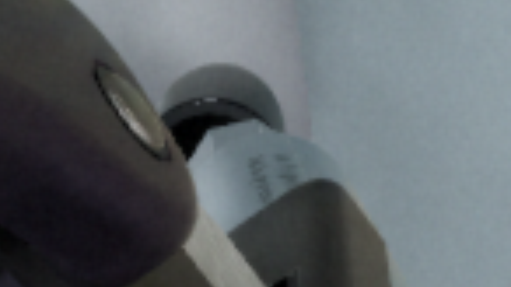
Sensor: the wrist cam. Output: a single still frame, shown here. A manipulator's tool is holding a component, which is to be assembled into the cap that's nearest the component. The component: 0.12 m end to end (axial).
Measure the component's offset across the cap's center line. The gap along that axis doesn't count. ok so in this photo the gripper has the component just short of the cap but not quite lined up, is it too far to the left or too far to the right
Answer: too far to the right
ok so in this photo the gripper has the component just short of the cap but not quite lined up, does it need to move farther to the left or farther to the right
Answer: farther to the left
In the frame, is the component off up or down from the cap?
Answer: up
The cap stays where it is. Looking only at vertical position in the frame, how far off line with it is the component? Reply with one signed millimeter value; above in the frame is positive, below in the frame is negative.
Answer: +4.1 mm
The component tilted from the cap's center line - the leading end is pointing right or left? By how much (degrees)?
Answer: Left, 4 degrees
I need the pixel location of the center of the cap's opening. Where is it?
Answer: (210, 173)
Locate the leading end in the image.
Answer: (245, 179)
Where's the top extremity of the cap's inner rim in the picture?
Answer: (209, 112)
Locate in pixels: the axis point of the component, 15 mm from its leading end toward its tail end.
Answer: (250, 201)
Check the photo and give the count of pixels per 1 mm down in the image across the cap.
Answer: 6.7
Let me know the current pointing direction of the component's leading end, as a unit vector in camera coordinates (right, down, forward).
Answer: [-0.11, -0.11, 0.99]
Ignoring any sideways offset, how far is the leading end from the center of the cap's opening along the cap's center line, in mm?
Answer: Unclear from nearly end-on: roughly 5 to 31 mm. A side view would settle it.
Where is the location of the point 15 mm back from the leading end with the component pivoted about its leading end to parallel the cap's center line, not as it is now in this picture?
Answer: (241, 208)
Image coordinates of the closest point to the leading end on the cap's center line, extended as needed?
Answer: (203, 209)
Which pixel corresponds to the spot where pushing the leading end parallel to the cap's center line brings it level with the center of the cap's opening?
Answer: (248, 145)
